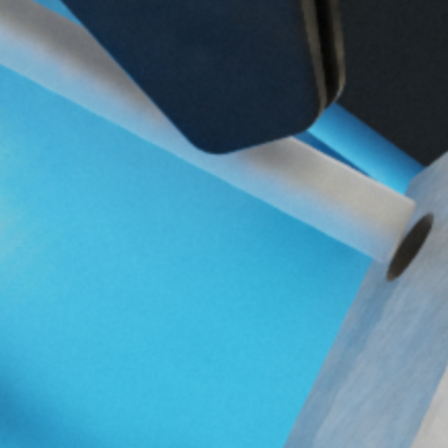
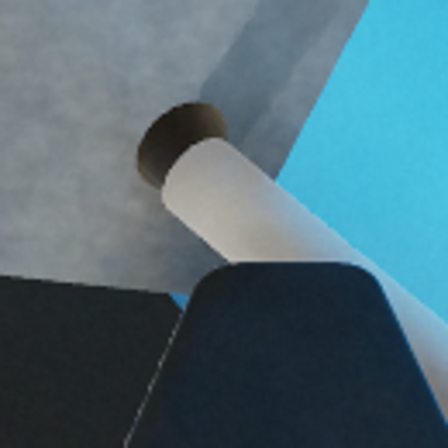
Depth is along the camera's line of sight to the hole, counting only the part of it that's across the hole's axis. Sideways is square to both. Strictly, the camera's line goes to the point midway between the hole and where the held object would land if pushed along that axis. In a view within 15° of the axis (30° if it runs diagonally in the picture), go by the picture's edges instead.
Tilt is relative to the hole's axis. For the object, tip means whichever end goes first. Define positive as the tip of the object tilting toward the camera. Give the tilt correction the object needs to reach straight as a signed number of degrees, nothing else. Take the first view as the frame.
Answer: -13
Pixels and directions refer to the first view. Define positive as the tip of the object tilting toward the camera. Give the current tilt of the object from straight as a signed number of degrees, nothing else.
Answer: 13
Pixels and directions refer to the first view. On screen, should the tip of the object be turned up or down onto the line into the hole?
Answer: down
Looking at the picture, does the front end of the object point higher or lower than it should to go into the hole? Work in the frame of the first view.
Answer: higher
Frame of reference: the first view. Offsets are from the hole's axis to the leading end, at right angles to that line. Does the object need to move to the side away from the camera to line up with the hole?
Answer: No
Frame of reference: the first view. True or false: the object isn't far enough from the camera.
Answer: False
